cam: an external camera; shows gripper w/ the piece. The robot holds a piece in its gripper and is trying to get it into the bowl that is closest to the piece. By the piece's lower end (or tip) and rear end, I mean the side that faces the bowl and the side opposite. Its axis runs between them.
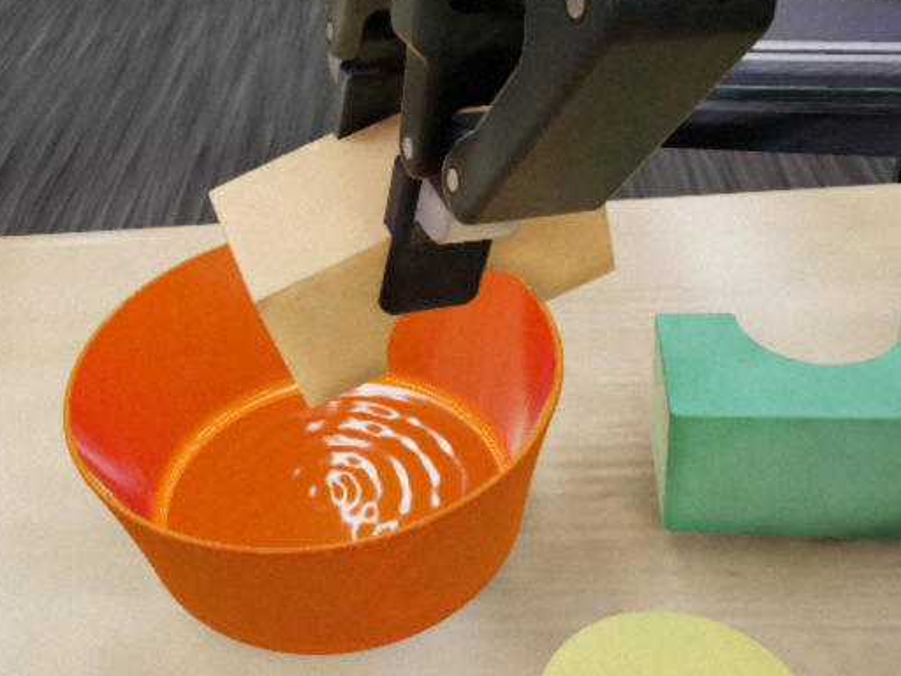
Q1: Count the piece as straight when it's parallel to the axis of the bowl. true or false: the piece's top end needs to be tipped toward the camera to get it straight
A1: false

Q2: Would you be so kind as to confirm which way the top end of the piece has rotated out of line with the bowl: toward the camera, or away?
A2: Toward

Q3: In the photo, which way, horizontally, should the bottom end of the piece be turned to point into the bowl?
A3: Left

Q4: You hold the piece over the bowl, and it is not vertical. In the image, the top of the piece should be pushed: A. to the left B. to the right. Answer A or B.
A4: B

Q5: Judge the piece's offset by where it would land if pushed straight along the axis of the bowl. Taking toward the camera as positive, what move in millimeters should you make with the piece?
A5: 4.7 mm

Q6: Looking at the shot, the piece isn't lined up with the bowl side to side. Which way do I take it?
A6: Left

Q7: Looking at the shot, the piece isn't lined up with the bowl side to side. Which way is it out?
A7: Right

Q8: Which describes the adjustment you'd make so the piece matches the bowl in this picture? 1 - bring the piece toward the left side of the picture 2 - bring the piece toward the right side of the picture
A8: 1
